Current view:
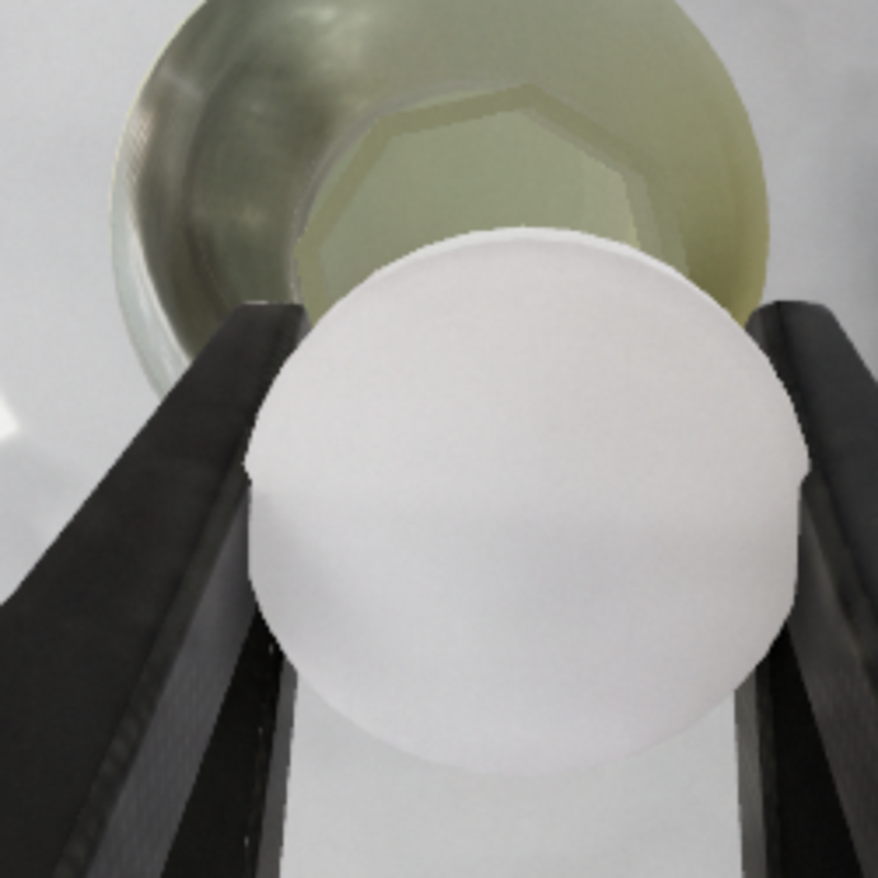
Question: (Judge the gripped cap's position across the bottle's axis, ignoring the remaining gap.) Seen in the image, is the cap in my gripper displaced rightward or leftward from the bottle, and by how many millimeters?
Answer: Rightward, 1 mm
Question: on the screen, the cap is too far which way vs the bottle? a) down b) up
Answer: a
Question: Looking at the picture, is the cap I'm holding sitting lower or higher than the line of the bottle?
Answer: lower
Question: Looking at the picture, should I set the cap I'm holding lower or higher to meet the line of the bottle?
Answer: higher
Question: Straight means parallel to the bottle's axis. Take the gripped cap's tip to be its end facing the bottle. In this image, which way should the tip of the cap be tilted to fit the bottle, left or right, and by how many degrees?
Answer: Left, 6 degrees
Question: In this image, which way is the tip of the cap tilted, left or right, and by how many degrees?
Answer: Right, 6 degrees
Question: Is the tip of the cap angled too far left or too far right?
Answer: Too far right
